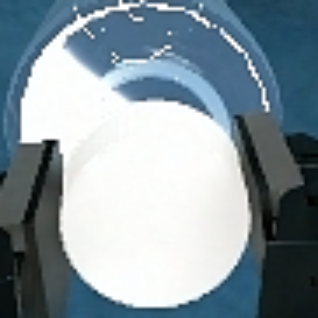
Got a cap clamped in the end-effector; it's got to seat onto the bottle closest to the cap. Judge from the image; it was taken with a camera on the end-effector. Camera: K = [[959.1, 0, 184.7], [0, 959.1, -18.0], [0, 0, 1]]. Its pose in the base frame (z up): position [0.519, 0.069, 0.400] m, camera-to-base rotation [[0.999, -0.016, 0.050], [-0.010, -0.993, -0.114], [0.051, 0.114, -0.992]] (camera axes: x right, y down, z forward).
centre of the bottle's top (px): [151, 141]

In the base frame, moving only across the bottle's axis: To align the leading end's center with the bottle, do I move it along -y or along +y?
+y
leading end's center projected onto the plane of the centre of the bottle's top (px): [152, 158]
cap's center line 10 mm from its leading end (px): [155, 211]
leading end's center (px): [153, 185]

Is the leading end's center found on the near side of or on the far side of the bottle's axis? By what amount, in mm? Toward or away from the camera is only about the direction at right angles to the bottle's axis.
3.3 mm to the far side

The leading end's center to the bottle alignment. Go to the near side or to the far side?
near side
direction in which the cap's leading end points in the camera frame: [-0.06, -0.23, 0.97]

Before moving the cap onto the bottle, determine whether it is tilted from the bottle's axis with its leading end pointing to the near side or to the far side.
near side

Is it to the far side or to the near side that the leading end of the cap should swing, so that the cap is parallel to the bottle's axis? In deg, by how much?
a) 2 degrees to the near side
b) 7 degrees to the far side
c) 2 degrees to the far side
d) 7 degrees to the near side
b

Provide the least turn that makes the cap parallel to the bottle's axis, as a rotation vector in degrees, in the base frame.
[-7, -1, 0]
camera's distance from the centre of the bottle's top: 18.8 cm
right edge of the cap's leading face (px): [243, 179]
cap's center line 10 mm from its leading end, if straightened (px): [154, 205]

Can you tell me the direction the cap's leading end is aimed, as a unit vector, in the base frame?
[-0.01, 0.12, -0.99]

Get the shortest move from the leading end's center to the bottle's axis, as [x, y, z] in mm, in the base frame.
[-0.1, 3.2, 0.0]
